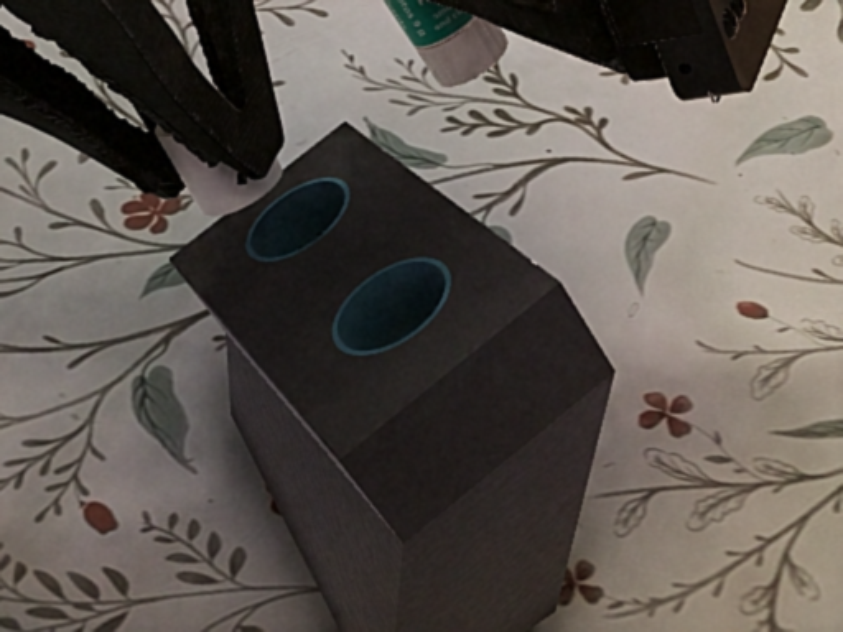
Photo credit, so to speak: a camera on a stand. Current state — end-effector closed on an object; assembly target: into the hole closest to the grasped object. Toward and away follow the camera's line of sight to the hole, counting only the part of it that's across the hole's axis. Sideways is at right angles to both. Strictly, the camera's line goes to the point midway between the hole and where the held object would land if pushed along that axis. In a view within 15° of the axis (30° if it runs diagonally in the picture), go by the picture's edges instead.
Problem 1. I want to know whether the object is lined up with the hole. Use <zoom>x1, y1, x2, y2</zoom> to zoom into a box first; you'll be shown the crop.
<zoom>110, 30, 400, 320</zoom>
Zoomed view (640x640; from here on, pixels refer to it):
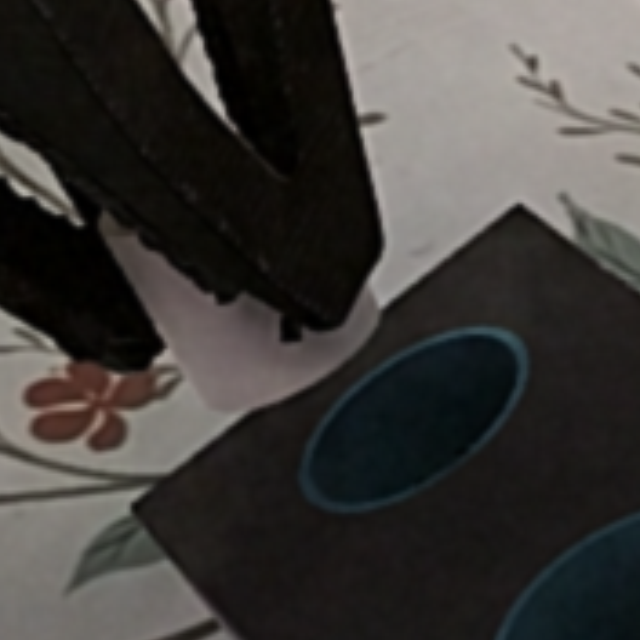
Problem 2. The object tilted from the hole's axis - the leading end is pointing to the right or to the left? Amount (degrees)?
Left, 6 deg
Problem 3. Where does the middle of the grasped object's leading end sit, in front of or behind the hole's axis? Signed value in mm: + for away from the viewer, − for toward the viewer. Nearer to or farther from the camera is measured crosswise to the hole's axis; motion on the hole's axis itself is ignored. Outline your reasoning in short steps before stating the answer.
Leading end at (289, 354), hole at (413, 418)
Gap along the axis ≈ 10.1 mm
Pushed straight in, it lands at (344, 428)
Its miss has a component of 31.5 px away from the viewer
Scale that way ≈ 4.88 px/mm
Offset = 31.5 / 4.88 = 6.5 mm
Answer: 6.5
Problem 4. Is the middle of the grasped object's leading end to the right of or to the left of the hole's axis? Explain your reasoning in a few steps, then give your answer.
Leading end at (289, 354), hole at (413, 418)
Gap along the axis ≈ 10.1 mm
Pushed straight in, it lands at (344, 428)
Its miss has a component of 62.1 px to the left
Scale that way ≈ 10.25 px/mm
Offset = 62.1 / 10.25 = 6.1 mm
Answer: Left
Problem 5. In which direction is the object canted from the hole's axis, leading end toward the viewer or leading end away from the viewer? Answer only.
Toward
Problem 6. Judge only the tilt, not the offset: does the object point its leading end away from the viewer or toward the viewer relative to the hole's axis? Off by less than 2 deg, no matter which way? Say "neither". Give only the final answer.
Toward
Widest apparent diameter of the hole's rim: 242 px
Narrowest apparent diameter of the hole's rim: 116 px
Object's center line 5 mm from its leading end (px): (265, 311)
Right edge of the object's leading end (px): (378, 303)
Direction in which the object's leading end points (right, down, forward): [0.42, 0.78, 0.46]
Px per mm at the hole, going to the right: 10.3
